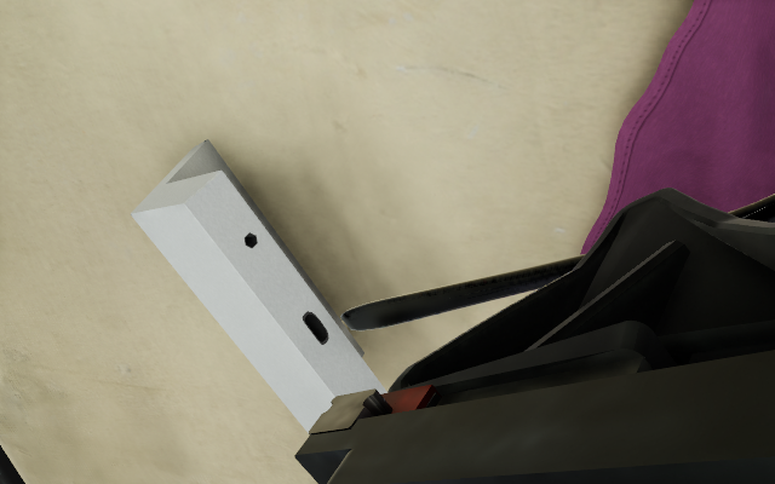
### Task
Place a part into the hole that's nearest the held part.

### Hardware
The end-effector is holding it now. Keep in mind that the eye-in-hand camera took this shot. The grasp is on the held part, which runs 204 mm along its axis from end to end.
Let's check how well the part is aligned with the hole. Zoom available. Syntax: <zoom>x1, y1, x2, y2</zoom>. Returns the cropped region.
<zoom>260, 260, 410, 410</zoom>
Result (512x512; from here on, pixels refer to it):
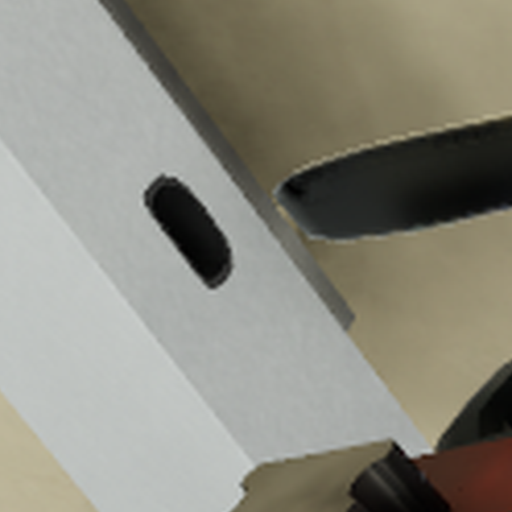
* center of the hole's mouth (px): (191, 228)
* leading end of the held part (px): (287, 212)
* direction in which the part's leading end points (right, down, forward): [-0.59, 0.21, 0.78]
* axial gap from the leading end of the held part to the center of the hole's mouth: 4.3 mm
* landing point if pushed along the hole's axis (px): (259, 211)
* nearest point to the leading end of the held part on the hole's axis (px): (218, 230)
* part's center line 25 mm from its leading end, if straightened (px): (461, 219)
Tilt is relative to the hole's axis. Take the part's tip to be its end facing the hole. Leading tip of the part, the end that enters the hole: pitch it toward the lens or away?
Toward the lens
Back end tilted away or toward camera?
toward
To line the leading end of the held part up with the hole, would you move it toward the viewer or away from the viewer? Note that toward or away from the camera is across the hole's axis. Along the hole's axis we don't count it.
toward
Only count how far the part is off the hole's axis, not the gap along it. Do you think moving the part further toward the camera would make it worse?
No
